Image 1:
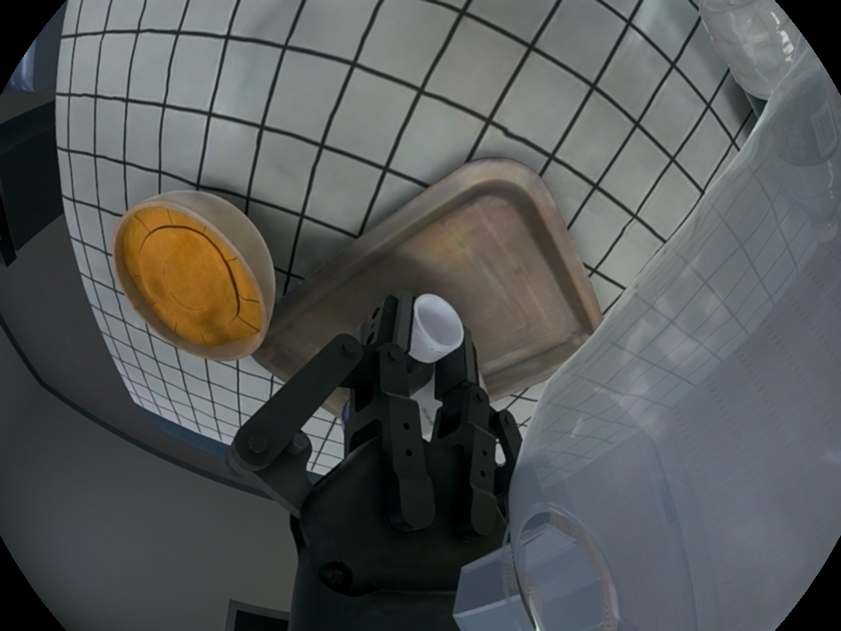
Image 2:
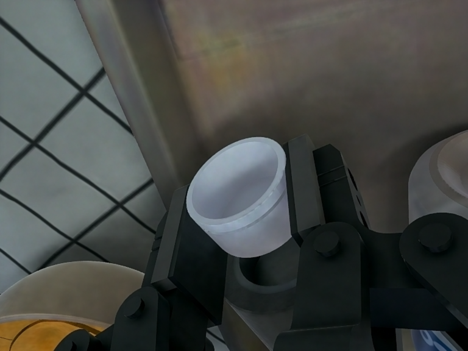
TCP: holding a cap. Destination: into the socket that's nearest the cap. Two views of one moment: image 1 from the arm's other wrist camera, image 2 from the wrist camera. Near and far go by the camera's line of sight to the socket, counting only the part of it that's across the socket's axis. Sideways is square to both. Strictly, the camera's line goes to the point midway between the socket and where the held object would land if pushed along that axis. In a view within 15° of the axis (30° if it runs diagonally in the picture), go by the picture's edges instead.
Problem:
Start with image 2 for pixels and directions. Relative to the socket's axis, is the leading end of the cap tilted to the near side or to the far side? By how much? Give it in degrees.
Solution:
7° to the far side
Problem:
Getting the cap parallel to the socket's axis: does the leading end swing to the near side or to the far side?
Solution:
near side
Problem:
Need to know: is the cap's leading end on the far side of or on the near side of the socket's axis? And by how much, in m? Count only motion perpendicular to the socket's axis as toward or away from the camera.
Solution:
0.0035 m to the near side
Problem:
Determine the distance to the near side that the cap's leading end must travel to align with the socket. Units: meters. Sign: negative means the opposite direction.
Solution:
-0.0035
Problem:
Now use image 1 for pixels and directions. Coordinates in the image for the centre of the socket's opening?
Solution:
(399, 347)
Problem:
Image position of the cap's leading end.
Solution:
(419, 336)
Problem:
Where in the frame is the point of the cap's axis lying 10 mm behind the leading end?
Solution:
(431, 327)
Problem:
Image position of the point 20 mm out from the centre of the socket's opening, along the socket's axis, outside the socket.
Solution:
(421, 327)
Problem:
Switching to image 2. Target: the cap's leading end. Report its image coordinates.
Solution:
(261, 214)
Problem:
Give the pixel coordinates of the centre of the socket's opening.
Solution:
(282, 244)
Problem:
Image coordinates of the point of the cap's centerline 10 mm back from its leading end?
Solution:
(245, 193)
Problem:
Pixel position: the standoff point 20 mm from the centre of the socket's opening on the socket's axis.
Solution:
(252, 200)
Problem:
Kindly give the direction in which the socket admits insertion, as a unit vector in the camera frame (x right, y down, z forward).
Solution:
[0.50, 0.72, 0.49]
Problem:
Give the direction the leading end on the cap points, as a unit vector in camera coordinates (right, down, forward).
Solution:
[0.50, 0.63, 0.59]
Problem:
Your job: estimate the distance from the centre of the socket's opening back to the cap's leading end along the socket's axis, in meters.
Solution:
0.0165
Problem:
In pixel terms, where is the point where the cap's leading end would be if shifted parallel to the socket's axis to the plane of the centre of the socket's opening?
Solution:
(286, 250)
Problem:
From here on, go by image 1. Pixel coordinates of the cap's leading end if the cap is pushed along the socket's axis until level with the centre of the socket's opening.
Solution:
(401, 353)
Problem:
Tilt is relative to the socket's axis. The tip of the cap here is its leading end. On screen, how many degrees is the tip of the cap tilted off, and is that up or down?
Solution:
4°, up
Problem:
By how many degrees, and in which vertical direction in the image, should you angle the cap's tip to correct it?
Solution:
4° down
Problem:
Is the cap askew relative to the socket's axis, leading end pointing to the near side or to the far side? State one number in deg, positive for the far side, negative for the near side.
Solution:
6
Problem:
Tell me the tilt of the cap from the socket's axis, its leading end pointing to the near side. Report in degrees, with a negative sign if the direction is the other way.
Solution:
-6
